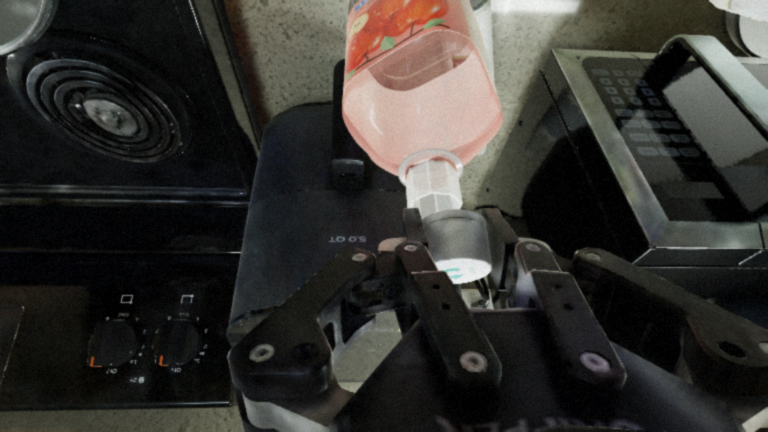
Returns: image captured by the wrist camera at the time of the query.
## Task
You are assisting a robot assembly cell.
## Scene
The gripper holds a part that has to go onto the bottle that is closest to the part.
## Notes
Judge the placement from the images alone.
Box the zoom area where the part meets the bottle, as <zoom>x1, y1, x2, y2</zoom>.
<zoom>340, 150, 510, 320</zoom>
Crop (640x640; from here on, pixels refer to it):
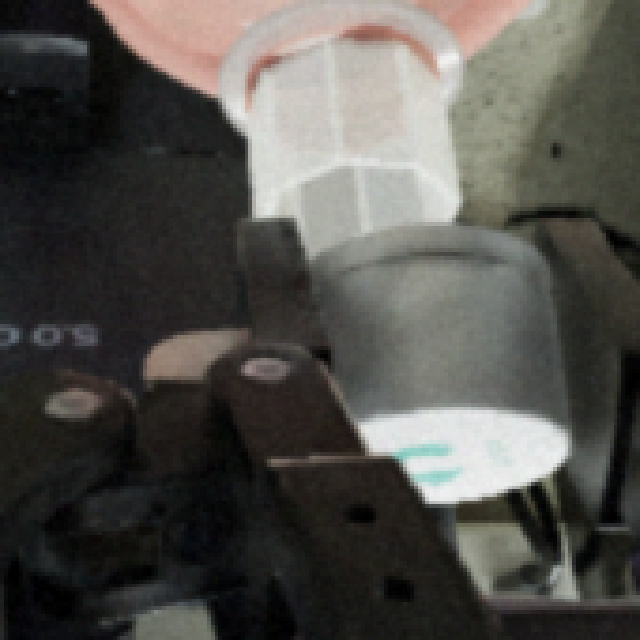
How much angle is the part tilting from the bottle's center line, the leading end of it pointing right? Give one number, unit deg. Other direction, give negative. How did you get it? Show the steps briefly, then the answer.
Leading end at (419, 285)
20 mm back along its center line: (436, 437)
If it were straight, that would be at (441, 432)
The difference has a component of 5.6 px left
At about 8.81 px/mm, that's 5.6 / 8.81 = 0.6 mm
Its rear end leans asin(0.6 / 20) = 2° that way, so its leading end points right
Final answer: +2
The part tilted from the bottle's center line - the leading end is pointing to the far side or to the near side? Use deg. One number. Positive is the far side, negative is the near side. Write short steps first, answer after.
Leading end at (419, 285)
20 mm back along its center line: (436, 437)
If it were straight, that would be at (441, 432)
The difference has a component of 4.6 px to the far side
At about 3.76 px/mm, that's 4.6 / 3.76 = 1.2 mm
Its rear end leans asin(1.2 / 20) = 3° that way, so its leading end points to the near side
Final answer: -3
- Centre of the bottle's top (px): (356, 219)
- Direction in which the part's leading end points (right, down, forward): [-0.01, -0.86, 0.50]
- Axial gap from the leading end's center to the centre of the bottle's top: 9.6 mm
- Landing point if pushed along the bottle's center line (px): (409, 222)
